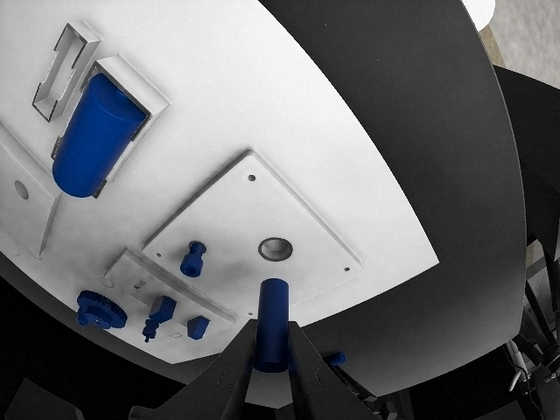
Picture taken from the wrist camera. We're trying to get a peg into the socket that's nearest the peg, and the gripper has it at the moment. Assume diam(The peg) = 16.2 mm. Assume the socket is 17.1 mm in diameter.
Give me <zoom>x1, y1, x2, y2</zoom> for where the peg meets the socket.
<zoom>160, 200, 360, 400</zoom>
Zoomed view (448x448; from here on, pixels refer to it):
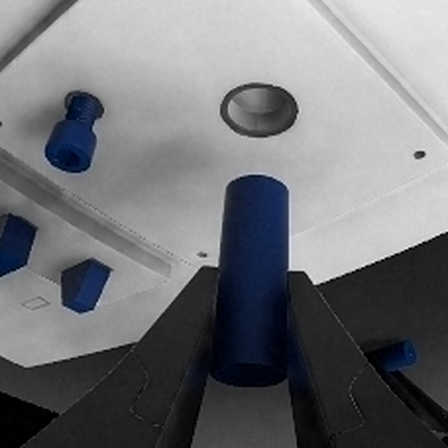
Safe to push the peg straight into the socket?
No. Shift the peg 7.4 mm toward the camera. Then guide it straight in.
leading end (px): (257, 192)
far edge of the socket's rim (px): (258, 132)
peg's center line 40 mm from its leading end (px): (249, 338)
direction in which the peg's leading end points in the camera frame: [0.03, -0.61, 0.79]
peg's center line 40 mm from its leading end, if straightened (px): (251, 338)
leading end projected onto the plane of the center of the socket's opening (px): (259, 129)
